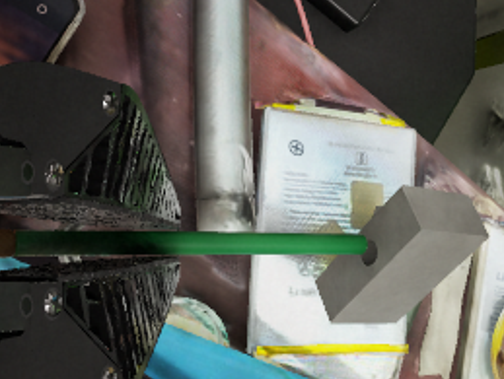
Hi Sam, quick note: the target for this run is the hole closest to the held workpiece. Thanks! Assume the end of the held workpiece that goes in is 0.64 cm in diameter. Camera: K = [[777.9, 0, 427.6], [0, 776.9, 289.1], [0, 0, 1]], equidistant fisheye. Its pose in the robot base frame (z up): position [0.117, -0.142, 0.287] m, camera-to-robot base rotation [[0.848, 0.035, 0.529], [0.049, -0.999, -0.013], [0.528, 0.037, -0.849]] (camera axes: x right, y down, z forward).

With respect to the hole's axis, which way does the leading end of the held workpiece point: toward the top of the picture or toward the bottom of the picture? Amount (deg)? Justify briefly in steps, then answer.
Leading end at [362, 244]
50 mm back along its center line: [222, 243]
If it were straight, that would be at [222, 233]
The difference has a component of 10.5 px toward the bottom of the picture
At about 3.64 px/mm, that's 10.5 / 3.64 = 2.9 mm
Its tail end leans asin(2.9 / 50) = 3° that way, so its leading end points toward the top of the picture
Answer: Up, 3°

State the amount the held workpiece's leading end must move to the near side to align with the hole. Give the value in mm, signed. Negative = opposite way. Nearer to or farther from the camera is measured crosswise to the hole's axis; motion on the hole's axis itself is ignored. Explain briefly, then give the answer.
Leading end at [362, 244], hole at [368, 252]
Gap along the axis ≈ 1.7 mm
Pushed straight in, it lands at [366, 244]
Its miss has a component of 3.5 px to the far side
Scale that way ≈ 2.04 px/mm
Offset = 3.5 / 2.04 = 1.7 mm
Answer: 1.7

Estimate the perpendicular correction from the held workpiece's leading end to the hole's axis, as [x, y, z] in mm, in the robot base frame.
[0.3, -2.5, 1.6]

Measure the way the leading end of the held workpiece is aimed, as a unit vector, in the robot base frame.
[0.97, 0.06, -0.22]

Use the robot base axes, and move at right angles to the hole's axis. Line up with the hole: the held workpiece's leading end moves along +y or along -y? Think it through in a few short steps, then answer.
Move toward the bottom of the picture ≈ 2.5 mm, along [-0.01, -1.00, -0.05]
Move to the far side ≈ -1.7 mm, along [-0.22, 0.05, -0.97]
y: 2.5 × -1.0 + -1.7 × 0.05 = -2.6 mm
Answer: -y
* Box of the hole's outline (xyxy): [360, 239, 377, 265]
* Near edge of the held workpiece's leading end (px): [368, 244]
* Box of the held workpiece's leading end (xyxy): [355, 234, 368, 254]
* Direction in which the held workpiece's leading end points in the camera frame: [0.71, -0.03, 0.70]
